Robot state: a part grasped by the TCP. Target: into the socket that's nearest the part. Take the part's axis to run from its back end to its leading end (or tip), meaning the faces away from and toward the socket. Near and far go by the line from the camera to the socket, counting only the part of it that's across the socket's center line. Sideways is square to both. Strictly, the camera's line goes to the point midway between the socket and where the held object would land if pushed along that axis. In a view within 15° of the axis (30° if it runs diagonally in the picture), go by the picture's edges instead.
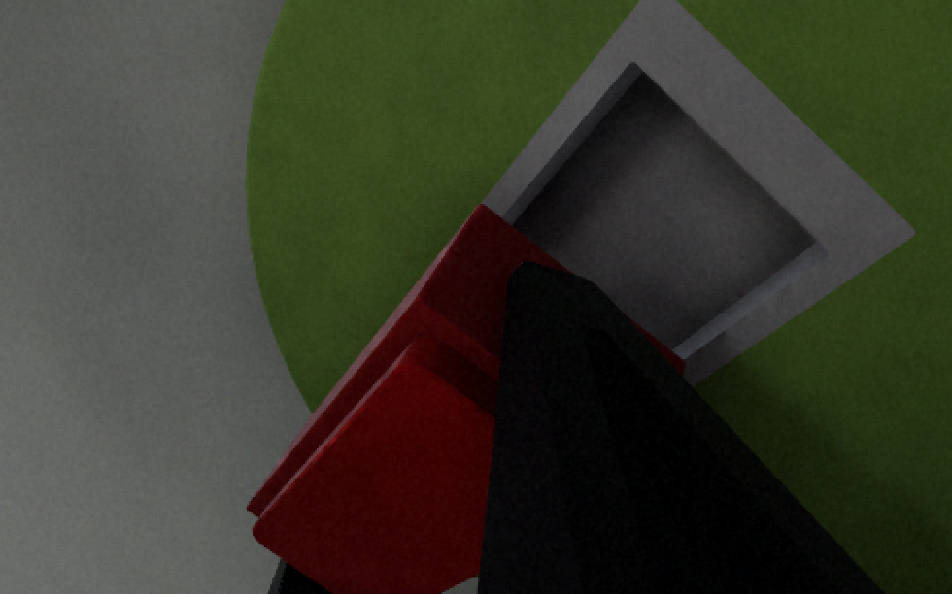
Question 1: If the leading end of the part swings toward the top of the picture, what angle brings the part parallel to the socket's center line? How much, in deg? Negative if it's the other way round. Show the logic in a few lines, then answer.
Leading end at (453,403)
20 mm back along its center line: (400,503)
If it were straight, that would be at (378,473)
The difference has a component of 37.3 px toward the bottom of the picture
At about 7.5 px/mm, that's 37.3 / 7.5 = 5.0 mm
Its back end leans asin(5.0 / 20) = 14° that way, so its leading end points toward the top of the picture
Final answer: -14
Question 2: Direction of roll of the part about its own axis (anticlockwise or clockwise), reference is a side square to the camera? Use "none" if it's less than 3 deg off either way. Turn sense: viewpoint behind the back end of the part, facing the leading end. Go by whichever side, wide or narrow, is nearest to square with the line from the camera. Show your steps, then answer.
Across its leading end, its midline runs from (369,341) to (533,462)
Square to the camera, that would run from (362,355) to (545,451)
So it's rolled about 13° clockwise
Final answer: clockwise
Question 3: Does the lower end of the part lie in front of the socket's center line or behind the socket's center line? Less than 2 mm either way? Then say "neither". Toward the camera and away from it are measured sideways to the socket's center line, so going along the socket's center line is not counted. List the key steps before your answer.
Leading end at (453,403), socket at (556,318)
Gap along the axis ≈ 12.8 mm
Pushed straight in, it lands at (491,367)
Its miss has a component of 80.6 px away from the viewer
Scale that way ≈ 5.22 px/mm
Offset = 80.6 / 5.22 = 15.4 mm
Final answer: behind
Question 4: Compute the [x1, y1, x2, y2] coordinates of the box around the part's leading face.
[300, 200, 688, 525]
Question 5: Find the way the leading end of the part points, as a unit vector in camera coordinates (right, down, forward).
[0.40, -0.67, 0.63]
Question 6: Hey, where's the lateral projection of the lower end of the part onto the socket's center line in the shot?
(520,353)
